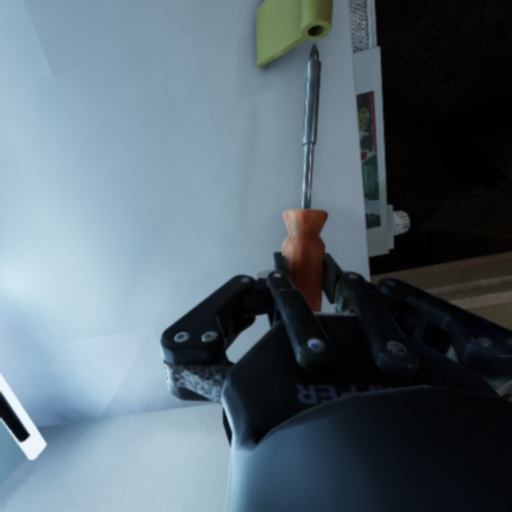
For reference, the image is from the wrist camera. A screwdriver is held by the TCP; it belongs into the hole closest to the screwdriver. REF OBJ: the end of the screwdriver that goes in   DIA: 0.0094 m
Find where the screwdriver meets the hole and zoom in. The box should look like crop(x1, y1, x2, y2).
crop(270, 0, 370, 100)
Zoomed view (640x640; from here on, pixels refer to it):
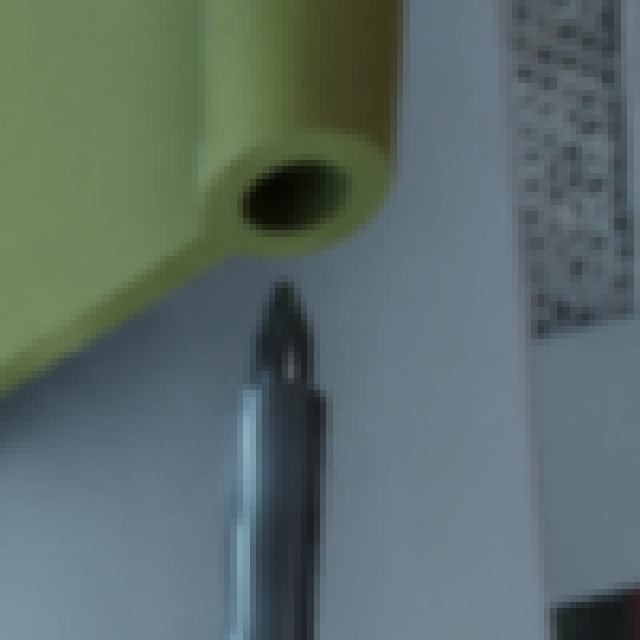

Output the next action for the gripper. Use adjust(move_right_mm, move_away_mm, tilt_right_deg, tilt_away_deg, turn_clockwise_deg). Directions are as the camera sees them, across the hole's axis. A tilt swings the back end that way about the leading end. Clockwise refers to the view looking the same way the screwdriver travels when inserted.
adjust(0.6, -0.4, 0, 7, 0)
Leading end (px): (285, 283)
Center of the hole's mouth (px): (295, 198)
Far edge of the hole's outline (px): (293, 232)
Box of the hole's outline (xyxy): [242, 161, 349, 233]
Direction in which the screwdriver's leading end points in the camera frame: [0.02, -0.99, -0.16]
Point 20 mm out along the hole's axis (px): (283, 446)
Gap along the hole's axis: 6.4 mm
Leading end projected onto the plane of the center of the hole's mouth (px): (289, 201)
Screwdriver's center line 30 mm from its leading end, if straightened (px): (268, 638)
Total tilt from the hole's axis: 7°
